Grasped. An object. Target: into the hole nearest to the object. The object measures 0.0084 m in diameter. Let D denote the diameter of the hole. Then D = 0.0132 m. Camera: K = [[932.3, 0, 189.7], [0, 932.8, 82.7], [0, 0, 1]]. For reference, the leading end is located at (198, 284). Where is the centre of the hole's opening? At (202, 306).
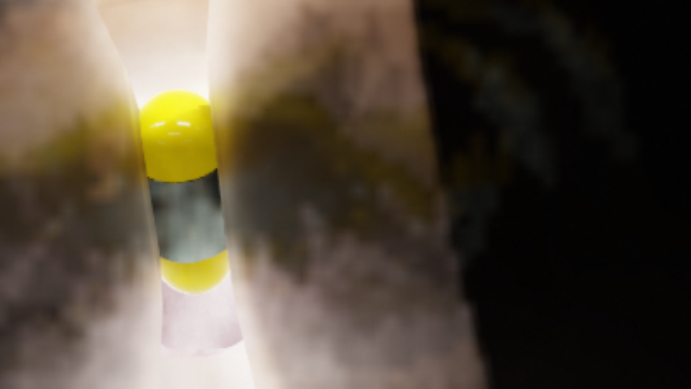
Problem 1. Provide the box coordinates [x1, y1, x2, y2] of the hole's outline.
[141, 264, 265, 353]
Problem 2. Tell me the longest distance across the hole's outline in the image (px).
125 px
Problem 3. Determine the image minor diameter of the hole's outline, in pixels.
88 px
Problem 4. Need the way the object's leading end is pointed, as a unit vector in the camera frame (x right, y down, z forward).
[0.11, 0.86, 0.49]
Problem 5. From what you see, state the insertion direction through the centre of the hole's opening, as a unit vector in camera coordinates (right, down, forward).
[0.10, 0.86, 0.50]
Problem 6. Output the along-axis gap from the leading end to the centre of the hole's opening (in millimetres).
6.1 mm
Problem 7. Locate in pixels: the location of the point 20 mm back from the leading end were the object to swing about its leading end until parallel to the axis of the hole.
(177, 113)
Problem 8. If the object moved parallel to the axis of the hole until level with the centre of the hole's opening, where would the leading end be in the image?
(203, 329)
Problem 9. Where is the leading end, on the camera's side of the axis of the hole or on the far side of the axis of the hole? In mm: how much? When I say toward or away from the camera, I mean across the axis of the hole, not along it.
Camera's side, 3.3 mm
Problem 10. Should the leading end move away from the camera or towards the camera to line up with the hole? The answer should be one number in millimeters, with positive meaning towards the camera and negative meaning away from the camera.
-3.3
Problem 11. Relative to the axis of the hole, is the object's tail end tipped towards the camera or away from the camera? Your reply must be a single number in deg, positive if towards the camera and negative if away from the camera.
-0.6
